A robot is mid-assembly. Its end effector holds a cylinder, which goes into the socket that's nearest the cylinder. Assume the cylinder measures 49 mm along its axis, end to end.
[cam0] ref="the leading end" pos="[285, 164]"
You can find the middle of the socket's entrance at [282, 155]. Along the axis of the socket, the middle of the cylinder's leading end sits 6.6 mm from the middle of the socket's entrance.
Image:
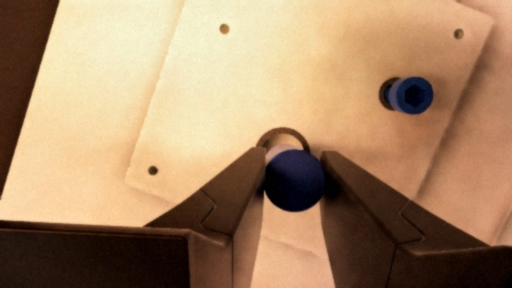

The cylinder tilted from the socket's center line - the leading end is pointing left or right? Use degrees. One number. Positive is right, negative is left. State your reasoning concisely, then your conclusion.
Leading end at [285, 164]
30 mm back along its center line: [290, 173]
If it were straight, that would be at [291, 183]
The difference has a component of 1.3 px left
At about 3.34 px/mm, that's 1.3 / 3.34 = 0.4 mm
Its tail end leans asin(0.4 / 30) = 1° that way, so its leading end points right
Answer: 1
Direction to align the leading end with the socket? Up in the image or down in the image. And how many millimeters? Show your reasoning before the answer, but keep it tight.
Leading end at [285, 164], socket at [282, 155]
Gap along the axis ≈ 6.6 mm
Pushed straight in, it lands at [283, 161]
Its miss has a component of 6.4 px down in the image
Scale that way ≈ 2.51 px/mm
Offset = 6.4 / 2.51 = 2.5 mm
Answer: up, 2.5 mm
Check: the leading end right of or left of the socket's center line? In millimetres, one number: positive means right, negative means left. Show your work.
Leading end at [285, 164], socket at [282, 155]
Gap along the axis ≈ 6.6 mm
Pushed straight in, it lands at [283, 161]
Its miss has a component of 1.7 px right
Scale that way ≈ 2.55 px/mm
Offset = 1.7 / 2.55 = 0.7 mm
Answer: 0.7
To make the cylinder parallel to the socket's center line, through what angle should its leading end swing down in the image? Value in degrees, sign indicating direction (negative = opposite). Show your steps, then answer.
Leading end at [285, 164]
30 mm back along its center line: [290, 173]
If it were straight, that would be at [291, 183]
The difference has a component of 10.7 px up in the image
At about 3.27 px/mm, that's 10.7 / 3.27 = 3.3 mm
Its tail end leans asin(3.3 / 30) = 6° that way, so its leading end points down in the image
Answer: -6
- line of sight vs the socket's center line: 10°
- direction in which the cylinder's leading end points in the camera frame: [0.02, -0.03, 1.00]
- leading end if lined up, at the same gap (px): [283, 158]
